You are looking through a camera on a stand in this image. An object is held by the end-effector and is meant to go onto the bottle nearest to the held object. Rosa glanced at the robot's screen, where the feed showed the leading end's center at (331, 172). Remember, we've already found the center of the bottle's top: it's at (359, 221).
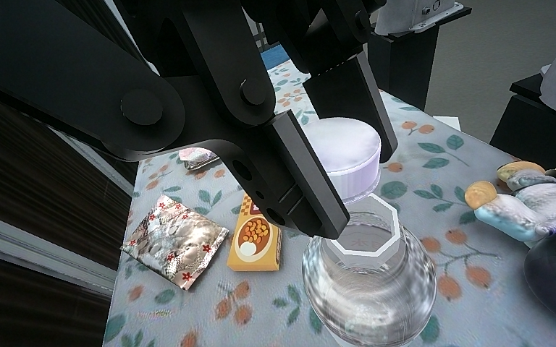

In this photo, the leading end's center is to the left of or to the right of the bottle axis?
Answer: Left
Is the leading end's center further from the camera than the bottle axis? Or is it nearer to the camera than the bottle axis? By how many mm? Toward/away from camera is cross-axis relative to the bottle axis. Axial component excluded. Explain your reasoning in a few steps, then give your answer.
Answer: Leading end at (331, 172), bottle at (359, 221)
Gap along the axis ≈ 12.3 mm
Pushed straight on, it lands at (335, 193)
Its miss has a component of 29.8 px further from the camera
Scale that way ≈ 2.29 px/mm
Offset = 29.8 / 2.29 = 13.0 mm
Final answer: 13.0 mm further
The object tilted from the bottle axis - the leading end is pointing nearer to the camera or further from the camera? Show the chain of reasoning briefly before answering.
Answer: If it were straight, the object would be seen about 43° from end-on
It's seen about 47° from end-on
Its top leans 47 - 43 = 4° further from the camera, so its leading end points nearer to the camera
Final answer: Nearer
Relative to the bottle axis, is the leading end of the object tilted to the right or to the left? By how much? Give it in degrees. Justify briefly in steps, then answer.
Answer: Leading end at (331, 172)
10 mm back along its center line: (329, 150)
If it were straight, that would be at (327, 152)
The difference has a component of 2.3 px to the right
At about 3.16 px/mm, that's 2.3 / 3.16 = 0.7 mm
Its top leans asin(0.7 / 10) = 4° that way, so its leading end points to the left
Final answer: 4° left
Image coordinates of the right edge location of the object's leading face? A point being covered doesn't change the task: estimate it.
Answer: (379, 168)
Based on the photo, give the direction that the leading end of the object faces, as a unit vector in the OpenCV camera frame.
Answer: [0.22, 0.73, 0.65]
